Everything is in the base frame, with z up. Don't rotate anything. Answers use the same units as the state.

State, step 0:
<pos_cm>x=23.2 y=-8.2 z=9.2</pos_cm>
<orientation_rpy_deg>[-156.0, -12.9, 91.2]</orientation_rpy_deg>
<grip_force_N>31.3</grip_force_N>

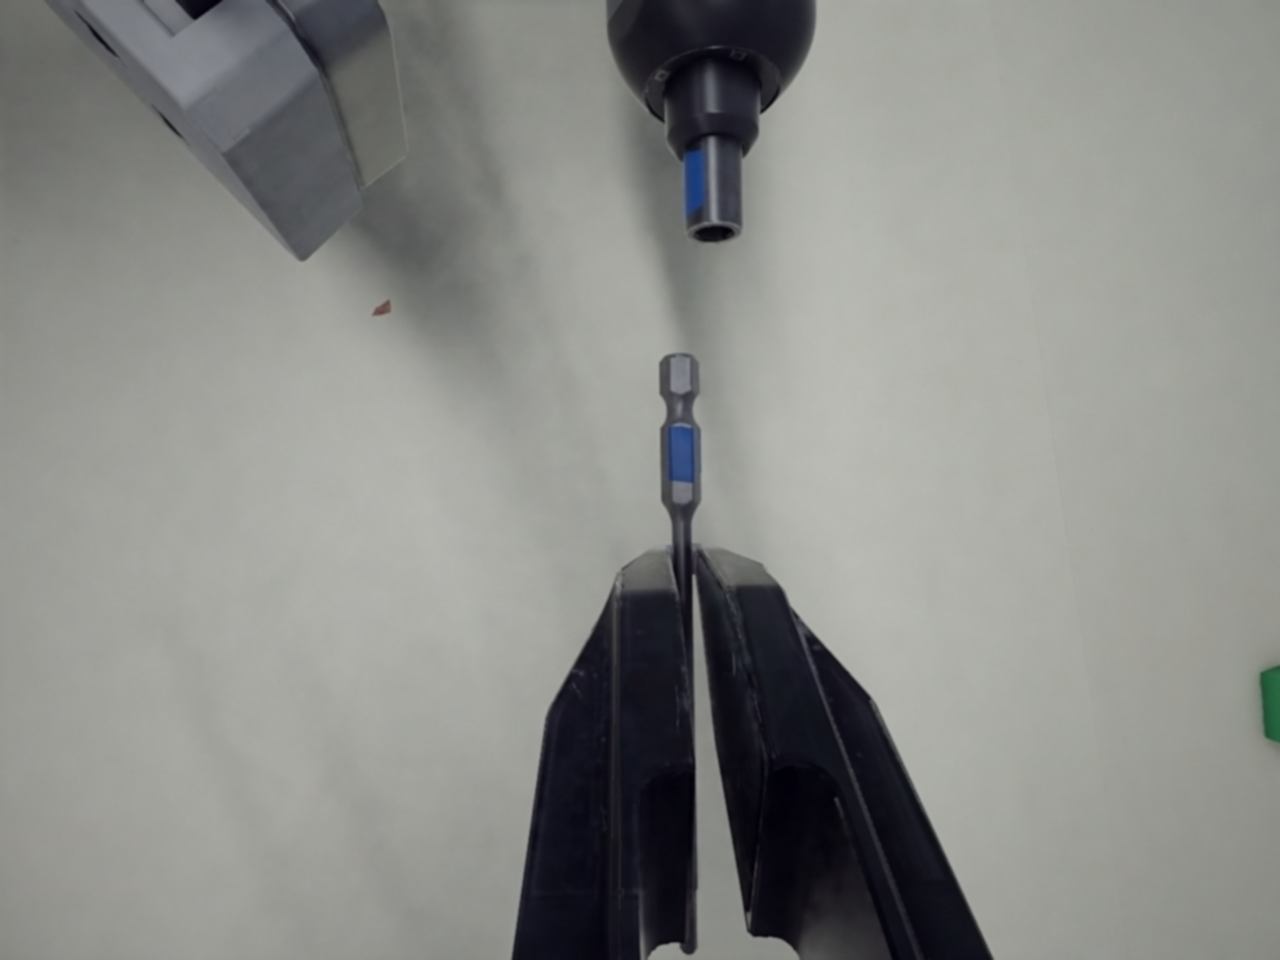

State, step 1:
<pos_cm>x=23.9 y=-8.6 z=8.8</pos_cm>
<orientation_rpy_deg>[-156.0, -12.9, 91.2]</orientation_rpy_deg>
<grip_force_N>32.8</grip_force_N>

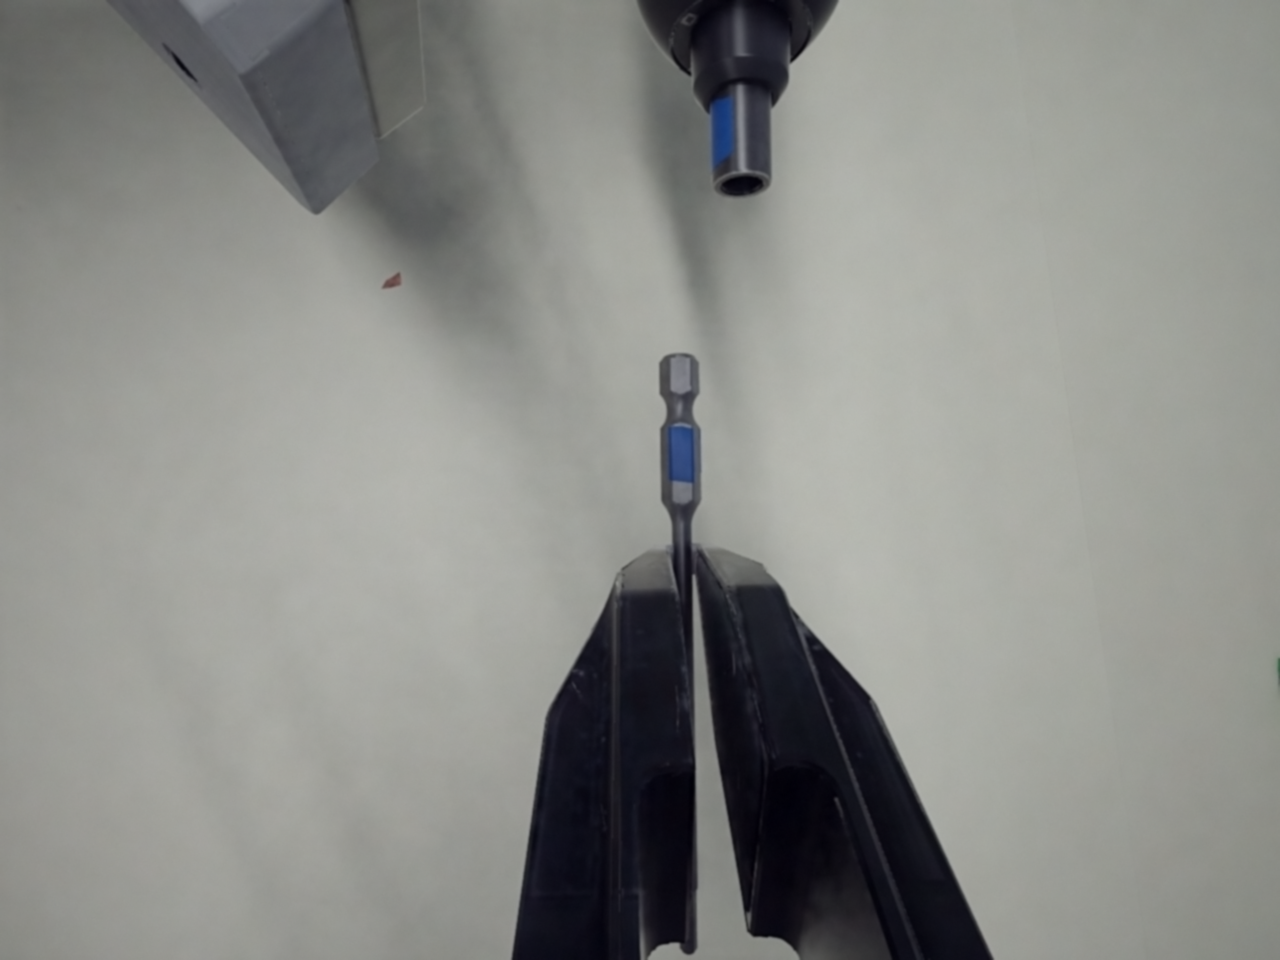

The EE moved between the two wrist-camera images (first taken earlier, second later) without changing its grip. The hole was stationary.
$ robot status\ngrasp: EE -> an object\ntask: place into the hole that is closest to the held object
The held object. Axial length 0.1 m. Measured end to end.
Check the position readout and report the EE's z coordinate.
8.8 cm
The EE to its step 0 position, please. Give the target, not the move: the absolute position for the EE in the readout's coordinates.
x=23.2 y=-8.2 z=9.2
